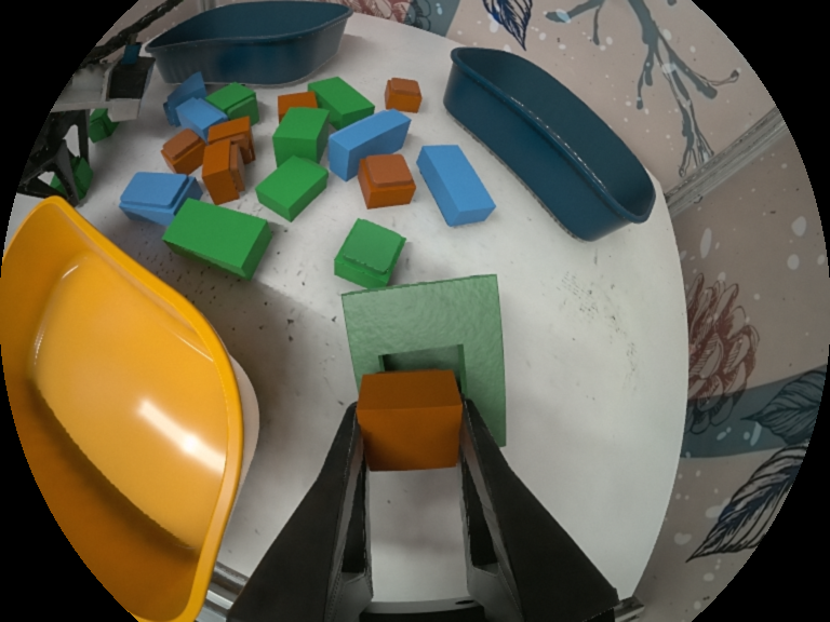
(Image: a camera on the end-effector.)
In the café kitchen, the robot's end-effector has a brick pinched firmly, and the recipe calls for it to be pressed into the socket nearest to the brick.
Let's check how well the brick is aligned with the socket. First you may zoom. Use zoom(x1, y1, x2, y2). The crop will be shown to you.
zoom(290, 280, 530, 520)
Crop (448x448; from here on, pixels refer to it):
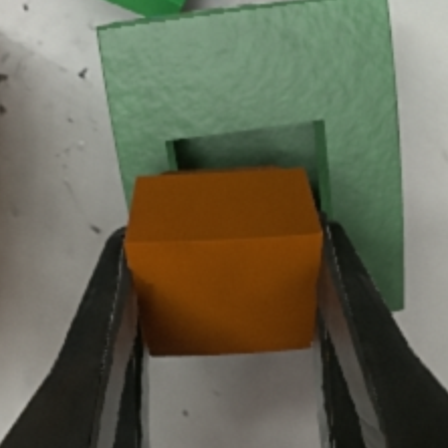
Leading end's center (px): (222, 218)
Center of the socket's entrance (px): (254, 204)
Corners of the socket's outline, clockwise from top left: (164, 140), (324, 118), (335, 258), (189, 279)
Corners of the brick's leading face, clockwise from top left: (152, 170), (287, 163), (284, 258), (166, 265)
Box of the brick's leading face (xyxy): [152, 163, 287, 265]
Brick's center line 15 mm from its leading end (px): (225, 268)
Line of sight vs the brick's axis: 40.2°
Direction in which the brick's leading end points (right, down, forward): [-0.05, -0.39, 0.92]
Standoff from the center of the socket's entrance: 4.4 mm
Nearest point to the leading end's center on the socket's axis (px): (256, 211)
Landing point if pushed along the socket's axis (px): (222, 210)
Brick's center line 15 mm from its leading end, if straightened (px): (224, 250)

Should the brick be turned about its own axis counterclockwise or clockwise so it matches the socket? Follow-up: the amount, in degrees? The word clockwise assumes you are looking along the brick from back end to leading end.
Counterclockwise, 4.7°

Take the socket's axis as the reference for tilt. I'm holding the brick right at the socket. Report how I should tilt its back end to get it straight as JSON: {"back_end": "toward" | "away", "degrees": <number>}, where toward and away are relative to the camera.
{"back_end": "toward", "degrees": 16.5}

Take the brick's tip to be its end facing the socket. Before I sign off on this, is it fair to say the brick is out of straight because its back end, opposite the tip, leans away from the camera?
Yes

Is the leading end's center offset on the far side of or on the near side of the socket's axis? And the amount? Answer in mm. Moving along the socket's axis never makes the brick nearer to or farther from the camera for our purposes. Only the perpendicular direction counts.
Far side, 0.5 mm

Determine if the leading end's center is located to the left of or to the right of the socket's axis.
Left

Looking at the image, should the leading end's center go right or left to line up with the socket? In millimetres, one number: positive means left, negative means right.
-7.1

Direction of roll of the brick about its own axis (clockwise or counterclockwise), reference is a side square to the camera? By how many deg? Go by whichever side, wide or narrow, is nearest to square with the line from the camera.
Counterclockwise, 0.5°
